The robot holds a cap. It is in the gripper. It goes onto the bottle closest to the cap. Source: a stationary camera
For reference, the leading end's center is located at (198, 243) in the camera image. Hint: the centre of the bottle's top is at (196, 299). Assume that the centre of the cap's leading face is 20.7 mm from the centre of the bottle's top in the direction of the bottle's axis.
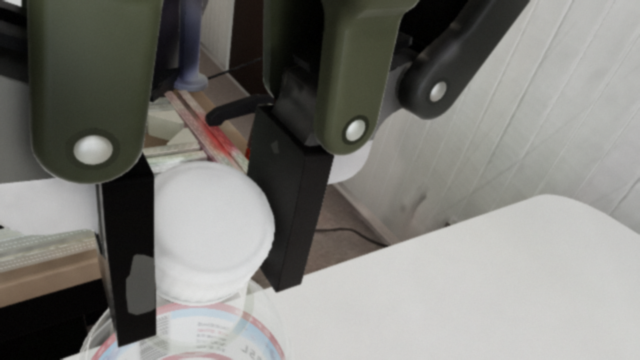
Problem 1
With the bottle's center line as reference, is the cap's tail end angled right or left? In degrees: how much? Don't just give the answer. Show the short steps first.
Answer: Leading end at (198, 243)
10 mm back along its center line: (206, 225)
If it were straight, that would be at (200, 209)
The difference has a component of 6.9 px right
At about 4.92 px/mm, that's 6.9 / 4.92 = 1.4 mm
Its tail end leans asin(1.4 / 10) = 8° that way, so its leading end points left
Final answer: Right, 8°
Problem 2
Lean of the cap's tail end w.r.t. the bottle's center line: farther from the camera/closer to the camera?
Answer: Closer
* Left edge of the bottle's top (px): (133, 301)
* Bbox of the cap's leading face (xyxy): [130, 189, 258, 305]
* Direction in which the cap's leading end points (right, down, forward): [-0.41, 0.50, 0.76]
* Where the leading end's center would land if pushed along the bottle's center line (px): (195, 301)
